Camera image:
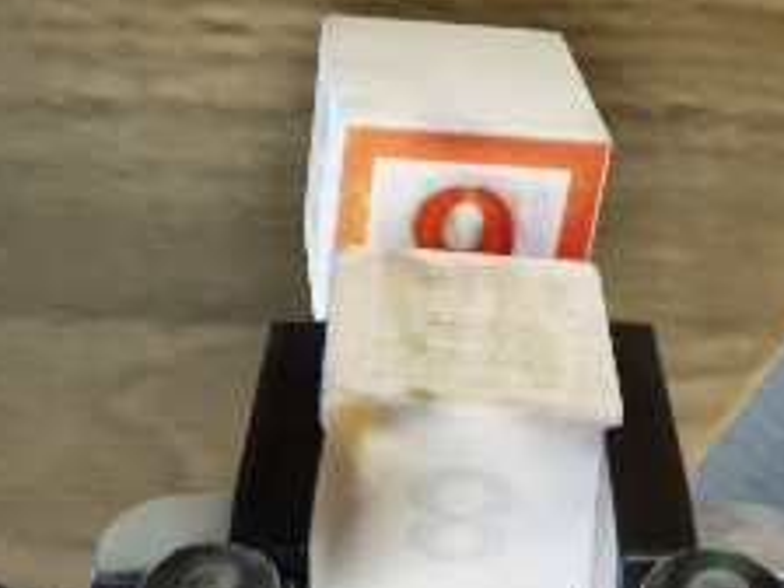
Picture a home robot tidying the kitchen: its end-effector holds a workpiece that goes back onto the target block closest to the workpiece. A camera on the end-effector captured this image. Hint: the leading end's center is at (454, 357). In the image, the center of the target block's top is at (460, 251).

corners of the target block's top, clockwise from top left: (340, 119), (616, 137), (569, 368), (315, 356)
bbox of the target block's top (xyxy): [315, 119, 616, 368]
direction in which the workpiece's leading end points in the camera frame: [0.03, -0.55, 0.83]
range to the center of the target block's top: 18.2 cm
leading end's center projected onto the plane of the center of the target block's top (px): (451, 341)
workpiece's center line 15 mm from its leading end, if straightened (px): (470, 435)
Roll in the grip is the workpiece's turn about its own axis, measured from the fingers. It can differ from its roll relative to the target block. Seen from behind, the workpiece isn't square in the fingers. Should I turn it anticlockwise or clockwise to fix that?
anticlockwise
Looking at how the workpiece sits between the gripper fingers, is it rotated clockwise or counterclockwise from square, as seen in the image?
Clockwise
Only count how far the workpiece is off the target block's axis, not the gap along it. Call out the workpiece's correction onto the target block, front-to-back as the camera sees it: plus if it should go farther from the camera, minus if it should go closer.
-12 mm
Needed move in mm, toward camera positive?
12 mm
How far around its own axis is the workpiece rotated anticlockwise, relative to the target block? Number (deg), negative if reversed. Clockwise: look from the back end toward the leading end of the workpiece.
2
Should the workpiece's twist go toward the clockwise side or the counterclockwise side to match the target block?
clockwise
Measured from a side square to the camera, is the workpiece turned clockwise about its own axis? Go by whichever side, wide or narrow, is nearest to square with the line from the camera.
yes
